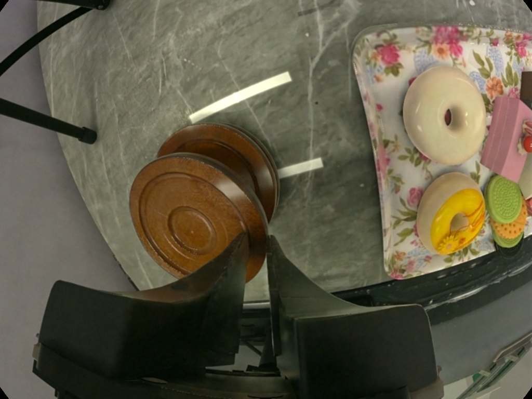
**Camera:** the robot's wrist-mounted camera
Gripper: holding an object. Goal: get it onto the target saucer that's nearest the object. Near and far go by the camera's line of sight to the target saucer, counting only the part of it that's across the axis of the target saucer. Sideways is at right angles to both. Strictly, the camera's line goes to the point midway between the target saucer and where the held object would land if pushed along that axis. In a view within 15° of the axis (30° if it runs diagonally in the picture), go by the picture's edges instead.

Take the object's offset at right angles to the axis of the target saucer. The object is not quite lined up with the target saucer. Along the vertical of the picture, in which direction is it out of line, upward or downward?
Downward

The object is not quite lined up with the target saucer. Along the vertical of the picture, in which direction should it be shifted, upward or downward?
Upward
